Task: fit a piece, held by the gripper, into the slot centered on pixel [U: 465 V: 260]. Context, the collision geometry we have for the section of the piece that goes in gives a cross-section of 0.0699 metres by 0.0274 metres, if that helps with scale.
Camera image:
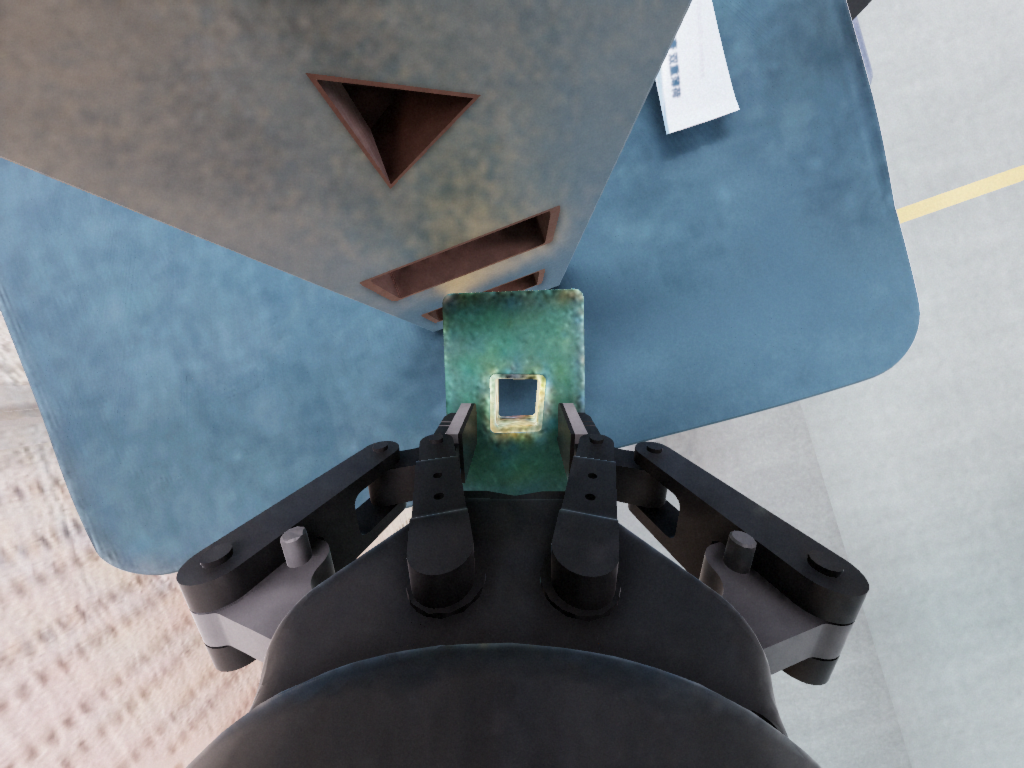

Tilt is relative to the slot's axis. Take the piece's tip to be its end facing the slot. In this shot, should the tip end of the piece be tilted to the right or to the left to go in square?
It should be tilted to the left.

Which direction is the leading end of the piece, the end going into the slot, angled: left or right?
right

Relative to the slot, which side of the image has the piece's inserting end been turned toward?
Right

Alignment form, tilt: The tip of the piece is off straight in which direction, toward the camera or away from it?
The tip is off straight by 5° toward the camera.

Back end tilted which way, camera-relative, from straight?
Away from the camera.

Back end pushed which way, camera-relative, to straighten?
Toward the camera.

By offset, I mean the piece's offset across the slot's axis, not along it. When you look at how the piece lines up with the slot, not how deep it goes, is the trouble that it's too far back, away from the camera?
Yes

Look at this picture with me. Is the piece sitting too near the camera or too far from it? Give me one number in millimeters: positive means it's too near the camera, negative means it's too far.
-33.2 mm

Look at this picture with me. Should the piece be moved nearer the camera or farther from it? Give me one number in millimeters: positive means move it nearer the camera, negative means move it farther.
+33.2 mm

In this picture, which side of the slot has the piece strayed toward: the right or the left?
It has strayed toward the right.

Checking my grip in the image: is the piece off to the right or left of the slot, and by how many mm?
Right, 15.5 mm
